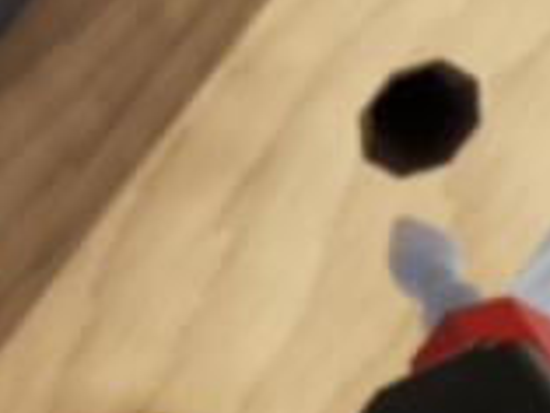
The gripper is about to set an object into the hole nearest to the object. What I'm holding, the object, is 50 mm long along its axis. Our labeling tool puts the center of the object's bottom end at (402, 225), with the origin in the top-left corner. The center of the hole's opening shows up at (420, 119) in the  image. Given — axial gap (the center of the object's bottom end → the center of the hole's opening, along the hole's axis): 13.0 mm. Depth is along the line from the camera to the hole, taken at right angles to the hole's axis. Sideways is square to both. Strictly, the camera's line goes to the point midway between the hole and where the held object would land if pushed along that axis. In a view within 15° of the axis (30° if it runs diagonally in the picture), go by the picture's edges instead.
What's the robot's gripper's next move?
Tilt the object's rear end 3° right and 8° farther from the camera, pivoting on its leading end. Shift the object 5 mm right and 5 mm farther from the camera. Then guide it straight in.
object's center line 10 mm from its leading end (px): (449, 304)
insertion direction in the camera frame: [-0.42, -0.43, 0.80]
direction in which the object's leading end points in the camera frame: [-0.31, -0.36, 0.88]
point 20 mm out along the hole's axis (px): (545, 281)
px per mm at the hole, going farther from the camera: 11.2
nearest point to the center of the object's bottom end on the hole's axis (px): (499, 221)
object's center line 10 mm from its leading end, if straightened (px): (466, 315)
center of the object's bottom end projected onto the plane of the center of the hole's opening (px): (327, 121)
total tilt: 9°
